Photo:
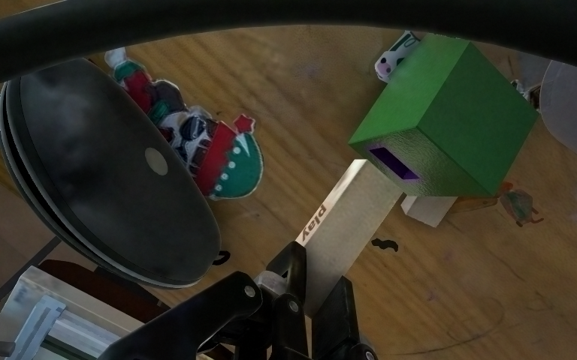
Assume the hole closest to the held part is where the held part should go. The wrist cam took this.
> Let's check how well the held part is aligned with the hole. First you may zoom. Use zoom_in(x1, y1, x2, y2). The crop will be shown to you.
zoom_in(270, 0, 550, 280)
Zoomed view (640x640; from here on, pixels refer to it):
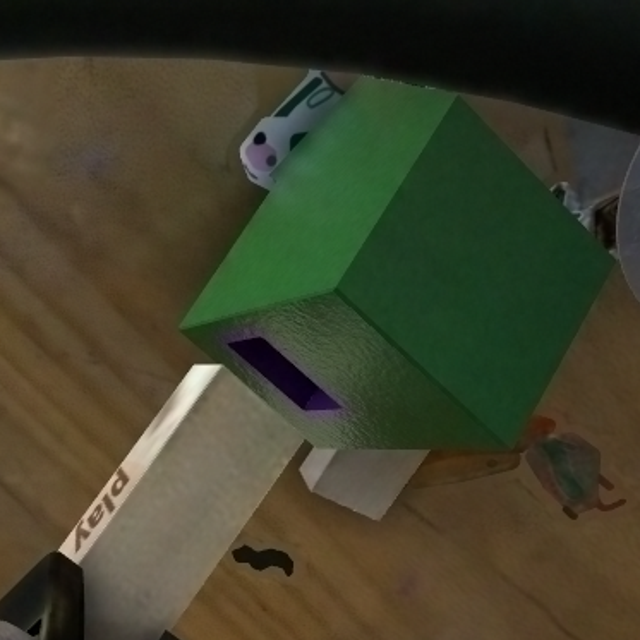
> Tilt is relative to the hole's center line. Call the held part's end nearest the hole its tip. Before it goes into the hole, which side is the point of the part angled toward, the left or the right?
It's angled toward the right.
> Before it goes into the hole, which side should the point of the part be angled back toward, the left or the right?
It should be angled back toward the left.
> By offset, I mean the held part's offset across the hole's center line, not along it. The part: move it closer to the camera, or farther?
Farther
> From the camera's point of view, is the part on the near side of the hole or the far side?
The near side.
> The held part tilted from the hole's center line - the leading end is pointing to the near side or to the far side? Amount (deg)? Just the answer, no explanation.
near side, 5°
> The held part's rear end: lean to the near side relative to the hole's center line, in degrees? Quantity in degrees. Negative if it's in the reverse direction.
-5
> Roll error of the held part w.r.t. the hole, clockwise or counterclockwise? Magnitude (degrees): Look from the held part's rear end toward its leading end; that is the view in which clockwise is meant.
0°
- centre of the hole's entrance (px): (283, 375)
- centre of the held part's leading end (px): (249, 399)
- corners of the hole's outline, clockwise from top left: (225, 343), (261, 336), (343, 408), (303, 411)
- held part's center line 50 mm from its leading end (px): (112, 591)
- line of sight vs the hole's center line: 67°
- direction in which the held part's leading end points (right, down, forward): [0.60, -0.79, 0.13]
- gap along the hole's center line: 15 mm
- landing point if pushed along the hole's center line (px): (283, 346)
